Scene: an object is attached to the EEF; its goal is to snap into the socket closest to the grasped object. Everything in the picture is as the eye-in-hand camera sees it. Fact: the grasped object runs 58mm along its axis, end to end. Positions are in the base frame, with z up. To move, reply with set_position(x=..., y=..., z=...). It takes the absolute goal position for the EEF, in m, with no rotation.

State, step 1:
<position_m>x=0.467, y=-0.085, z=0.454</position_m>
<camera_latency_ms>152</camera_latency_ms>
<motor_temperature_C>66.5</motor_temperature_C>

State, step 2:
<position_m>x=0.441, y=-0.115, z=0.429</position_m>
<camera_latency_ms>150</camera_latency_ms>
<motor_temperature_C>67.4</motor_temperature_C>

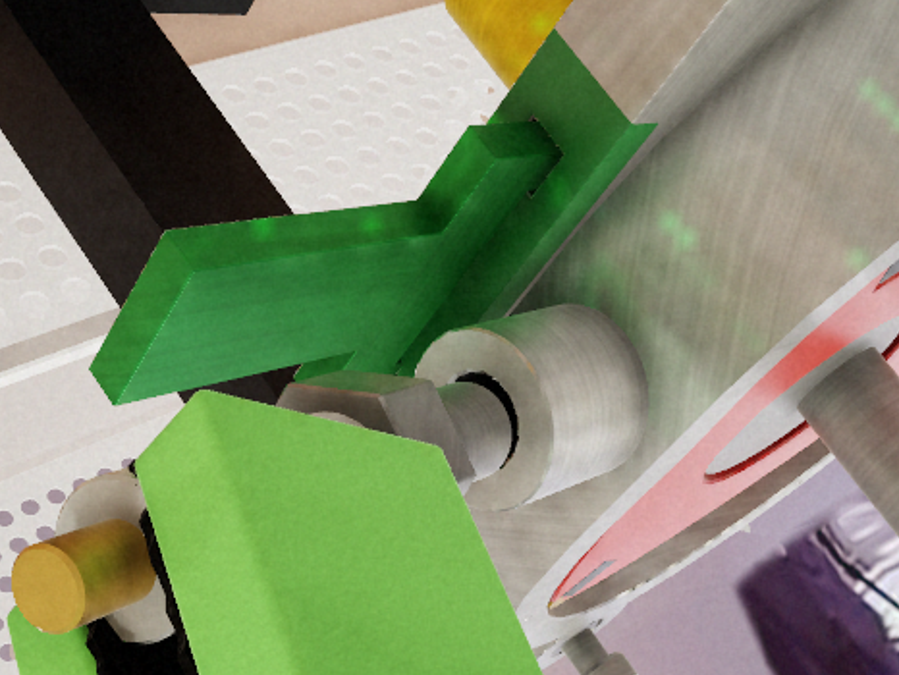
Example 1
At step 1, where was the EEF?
x=0.467, y=-0.085, z=0.454

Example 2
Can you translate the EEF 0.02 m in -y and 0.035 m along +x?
set_position(x=0.476, y=-0.135, z=0.429)
